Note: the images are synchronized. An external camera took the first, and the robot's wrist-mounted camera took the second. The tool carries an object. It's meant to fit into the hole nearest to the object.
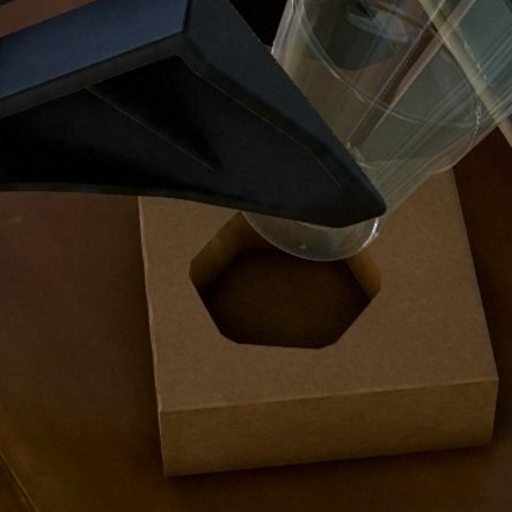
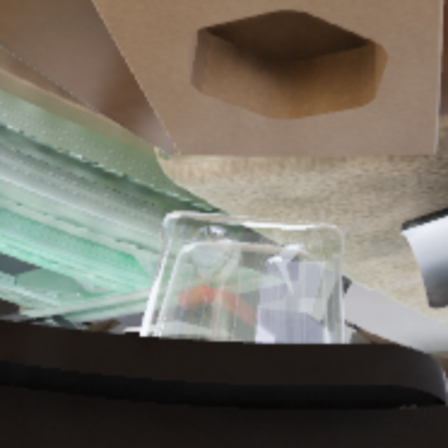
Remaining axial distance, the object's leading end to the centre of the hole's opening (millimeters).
32.8 mm

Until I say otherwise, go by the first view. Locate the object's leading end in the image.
[303, 198]

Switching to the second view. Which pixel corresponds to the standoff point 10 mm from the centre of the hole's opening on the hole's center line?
[282, 112]

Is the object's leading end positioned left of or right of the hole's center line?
left

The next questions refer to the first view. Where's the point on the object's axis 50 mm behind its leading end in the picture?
[392, 60]

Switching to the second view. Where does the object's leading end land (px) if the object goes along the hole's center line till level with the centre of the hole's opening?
[268, 80]

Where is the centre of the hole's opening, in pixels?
[285, 71]

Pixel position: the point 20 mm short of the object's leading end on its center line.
[244, 316]

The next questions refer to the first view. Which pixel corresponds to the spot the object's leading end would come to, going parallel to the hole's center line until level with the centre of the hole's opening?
[302, 288]

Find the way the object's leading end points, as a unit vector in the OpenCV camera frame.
[-0.37, 0.59, 0.72]

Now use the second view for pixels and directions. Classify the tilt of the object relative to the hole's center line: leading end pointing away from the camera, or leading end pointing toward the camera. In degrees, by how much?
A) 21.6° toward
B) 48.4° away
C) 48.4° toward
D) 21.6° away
A

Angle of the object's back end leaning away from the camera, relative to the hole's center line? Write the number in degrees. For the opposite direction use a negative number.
21.6

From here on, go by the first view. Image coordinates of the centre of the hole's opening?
[285, 275]

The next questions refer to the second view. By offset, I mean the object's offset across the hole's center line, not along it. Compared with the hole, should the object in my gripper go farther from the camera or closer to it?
It should go closer to the camera.

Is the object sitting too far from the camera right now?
Yes

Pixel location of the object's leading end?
[254, 219]
